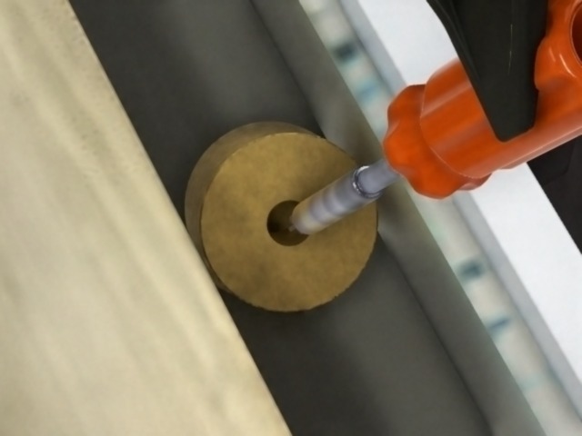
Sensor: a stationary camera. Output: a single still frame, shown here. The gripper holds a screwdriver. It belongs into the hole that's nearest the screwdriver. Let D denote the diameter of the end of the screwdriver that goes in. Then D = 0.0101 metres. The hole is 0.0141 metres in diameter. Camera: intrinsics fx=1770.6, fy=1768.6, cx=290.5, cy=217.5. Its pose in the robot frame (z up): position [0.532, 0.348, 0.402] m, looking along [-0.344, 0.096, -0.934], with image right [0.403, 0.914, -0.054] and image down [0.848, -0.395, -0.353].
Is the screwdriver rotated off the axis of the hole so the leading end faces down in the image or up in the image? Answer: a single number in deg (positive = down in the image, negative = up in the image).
+20
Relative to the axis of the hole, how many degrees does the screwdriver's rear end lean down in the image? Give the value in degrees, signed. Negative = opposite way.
-20
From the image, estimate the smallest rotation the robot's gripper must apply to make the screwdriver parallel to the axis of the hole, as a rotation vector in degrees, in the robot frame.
[15, 14, -9]
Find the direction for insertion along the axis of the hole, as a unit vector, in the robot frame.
[-0.53, -0.01, -0.85]
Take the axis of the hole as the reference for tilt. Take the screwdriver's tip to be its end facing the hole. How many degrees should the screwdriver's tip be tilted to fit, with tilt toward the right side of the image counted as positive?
11°
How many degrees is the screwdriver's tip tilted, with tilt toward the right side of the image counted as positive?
-11°
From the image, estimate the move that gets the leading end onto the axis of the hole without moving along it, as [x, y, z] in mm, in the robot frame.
[-0.1, 0.5, 0.1]
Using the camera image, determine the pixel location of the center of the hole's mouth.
[289, 223]
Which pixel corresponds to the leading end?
[292, 227]
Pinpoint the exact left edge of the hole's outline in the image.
[266, 223]
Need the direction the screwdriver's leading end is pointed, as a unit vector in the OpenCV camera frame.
[-0.34, 0.20, 0.92]
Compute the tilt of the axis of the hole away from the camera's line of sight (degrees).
13°
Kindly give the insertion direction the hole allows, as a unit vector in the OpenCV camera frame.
[-0.17, -0.14, 0.97]
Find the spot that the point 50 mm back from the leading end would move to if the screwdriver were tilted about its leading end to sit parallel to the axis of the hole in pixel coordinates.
[324, 254]
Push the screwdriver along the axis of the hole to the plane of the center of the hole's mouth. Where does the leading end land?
[288, 224]
